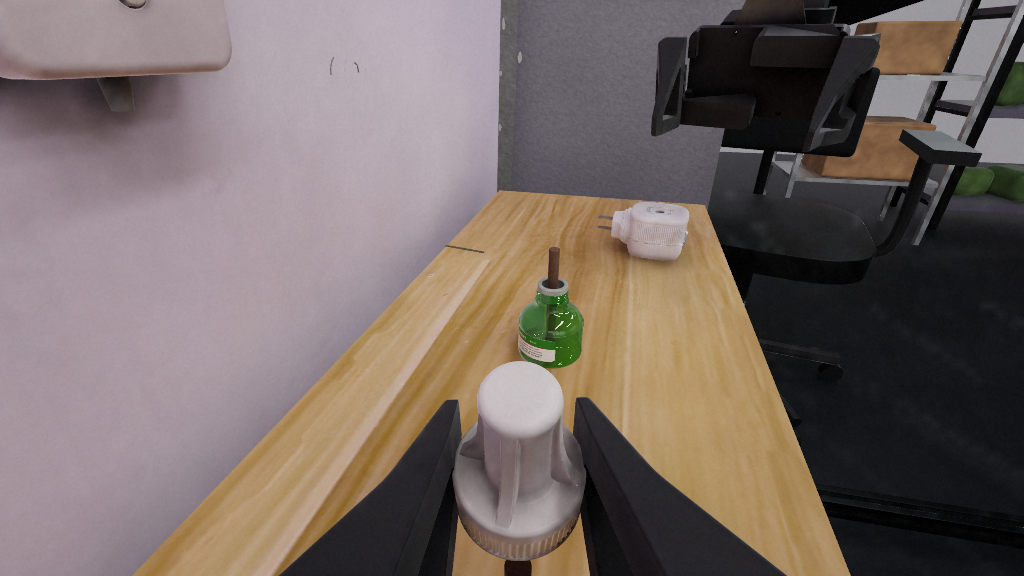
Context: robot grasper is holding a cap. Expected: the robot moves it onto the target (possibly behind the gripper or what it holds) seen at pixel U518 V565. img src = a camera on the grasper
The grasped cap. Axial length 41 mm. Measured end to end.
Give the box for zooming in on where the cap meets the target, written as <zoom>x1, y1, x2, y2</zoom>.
<zoom>370, 316, 630, 576</zoom>
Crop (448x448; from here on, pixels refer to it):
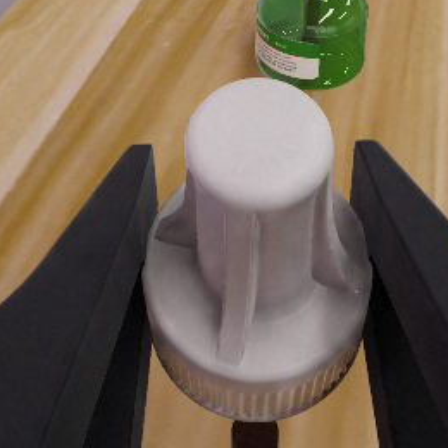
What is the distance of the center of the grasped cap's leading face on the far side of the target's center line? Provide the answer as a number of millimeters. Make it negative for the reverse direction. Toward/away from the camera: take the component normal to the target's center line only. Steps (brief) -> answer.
Leading end at (256, 301), target at (255, 429)
Gap along the axis ≈ 26.5 mm
Pushed straight on, it lands at (254, 418)
Its miss has a component of 11.4 px away from the camera
Scale that way ≈ 6.61 px/mm
Offset = 11.4 / 6.61 = 1.7 mm
So: 1.7
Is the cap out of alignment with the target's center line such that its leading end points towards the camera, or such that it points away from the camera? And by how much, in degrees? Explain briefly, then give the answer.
If it were straight, the cap would be seen about 38° from end-on
It's seen about 22° from end-on
Its upper end leans 38 - 22 = 16° towards the camera, so its leading end points away from the camera
So: 16° away
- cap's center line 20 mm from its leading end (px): (257, 232)
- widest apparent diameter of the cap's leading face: 222 px
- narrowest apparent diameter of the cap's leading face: 216 px
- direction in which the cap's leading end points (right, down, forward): [0.00, 0.72, 0.69]
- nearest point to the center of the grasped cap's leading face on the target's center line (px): (256, 312)
